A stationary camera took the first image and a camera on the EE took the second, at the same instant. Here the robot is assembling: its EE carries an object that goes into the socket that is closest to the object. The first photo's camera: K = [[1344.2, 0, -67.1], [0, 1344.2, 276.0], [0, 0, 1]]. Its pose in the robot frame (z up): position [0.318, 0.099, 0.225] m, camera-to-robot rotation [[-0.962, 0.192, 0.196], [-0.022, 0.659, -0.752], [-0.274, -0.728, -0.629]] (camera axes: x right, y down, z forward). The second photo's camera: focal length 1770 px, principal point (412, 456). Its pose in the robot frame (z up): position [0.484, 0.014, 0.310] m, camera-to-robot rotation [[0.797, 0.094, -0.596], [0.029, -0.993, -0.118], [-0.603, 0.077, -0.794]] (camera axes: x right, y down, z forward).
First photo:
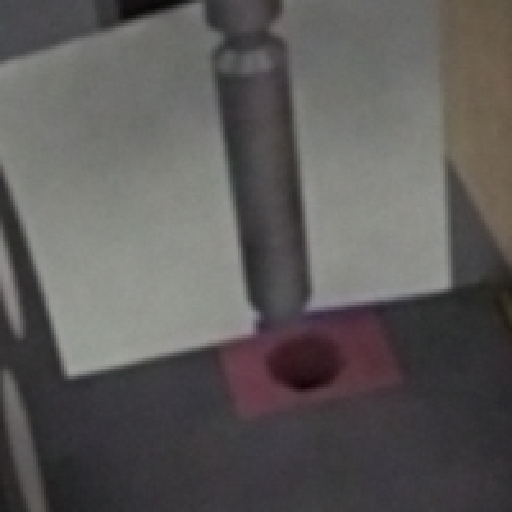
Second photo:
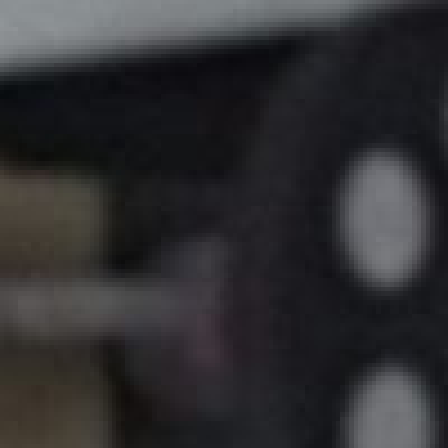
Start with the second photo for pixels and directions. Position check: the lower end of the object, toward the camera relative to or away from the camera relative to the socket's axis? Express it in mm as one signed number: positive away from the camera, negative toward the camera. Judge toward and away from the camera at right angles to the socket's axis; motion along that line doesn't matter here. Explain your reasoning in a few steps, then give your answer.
The second photo: leading end at (191, 308), socket at (227, 328)
The first photo: leading end at (282, 319), socket at (306, 361)
Let g be the gap along the axis, d the offset away from the second photo's camera, and s the offset downward in the second photo
s ≈ -2.9 mm
In the second photo it looks 4.9 mm out along the axis: 0.68 g + 0.73 d + 0.01 s = 4.9
In the first photo it looks -1.6 mm across the axis (right is positive): 0.99 d - 0.14 s = -1.6
Solving: g = 9.4 mm, d = -2.0 mm
So: -2.0
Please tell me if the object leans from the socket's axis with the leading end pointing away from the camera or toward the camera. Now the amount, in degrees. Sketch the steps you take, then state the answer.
Leading end at (191, 308)
30 mm back along its center line: (20, 308)
If it were straight, that would be at (23, 311)
The difference has a component of 3.0 px away from the camera
At about 5.31 px/mm, that's 3.0 / 5.31 = 0.6 mm
Its back end leans asin(0.6 / 30) = 1° that way, so its leading end points toward the camera
So: Toward, 1 degree
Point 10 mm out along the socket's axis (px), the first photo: (296, 289)
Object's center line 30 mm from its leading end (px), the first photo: (249, 58)
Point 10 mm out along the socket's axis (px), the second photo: (178, 330)
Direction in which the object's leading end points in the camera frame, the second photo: [0.62, -0.07, 0.78]
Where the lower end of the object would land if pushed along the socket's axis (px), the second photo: (237, 308)
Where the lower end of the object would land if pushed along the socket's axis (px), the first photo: (292, 386)
